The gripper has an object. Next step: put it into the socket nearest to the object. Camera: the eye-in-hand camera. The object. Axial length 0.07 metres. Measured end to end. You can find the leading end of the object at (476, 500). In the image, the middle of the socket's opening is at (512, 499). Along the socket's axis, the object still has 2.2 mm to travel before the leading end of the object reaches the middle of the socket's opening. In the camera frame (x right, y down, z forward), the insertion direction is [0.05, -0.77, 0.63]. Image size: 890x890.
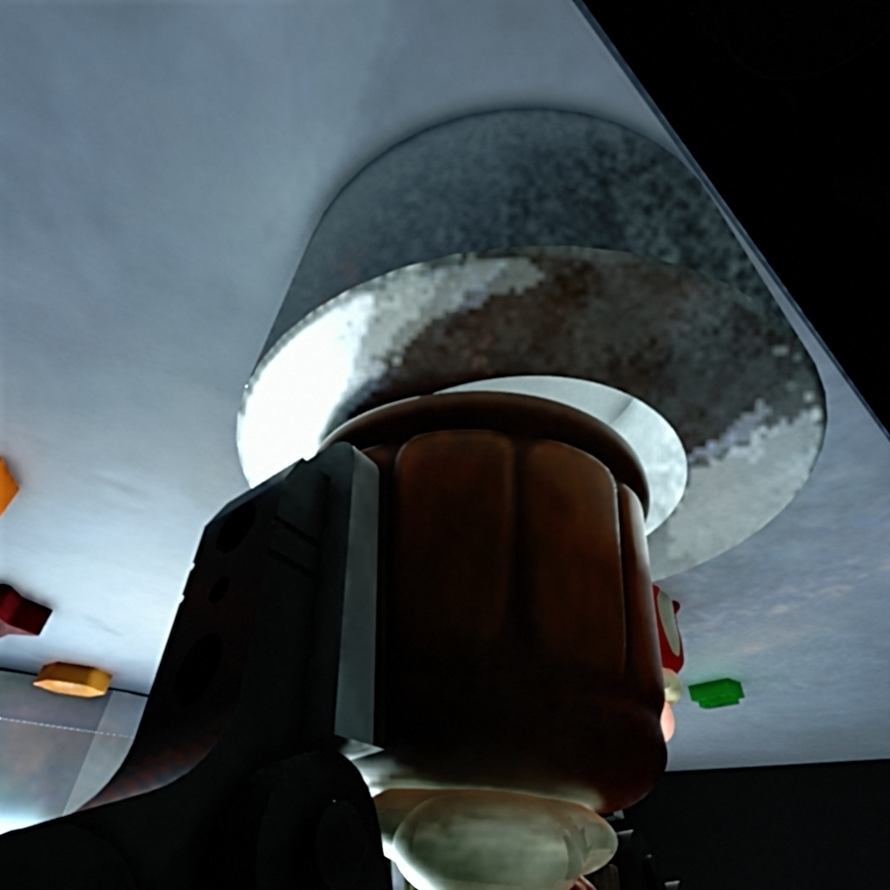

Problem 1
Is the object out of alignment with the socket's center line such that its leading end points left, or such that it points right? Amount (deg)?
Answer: right, 1.5°
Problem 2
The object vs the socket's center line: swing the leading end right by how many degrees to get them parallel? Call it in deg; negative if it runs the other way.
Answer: -1.5
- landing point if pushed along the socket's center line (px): (476, 490)
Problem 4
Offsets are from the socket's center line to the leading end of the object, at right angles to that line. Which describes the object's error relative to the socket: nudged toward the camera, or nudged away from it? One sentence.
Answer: It's nudged toward the camera.
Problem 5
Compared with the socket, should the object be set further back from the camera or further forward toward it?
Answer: Further back
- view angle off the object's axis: 58.7°
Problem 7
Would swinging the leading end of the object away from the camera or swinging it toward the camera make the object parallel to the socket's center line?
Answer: away
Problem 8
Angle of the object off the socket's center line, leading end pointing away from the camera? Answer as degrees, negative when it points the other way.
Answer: -1.7
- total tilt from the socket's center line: 2.3°
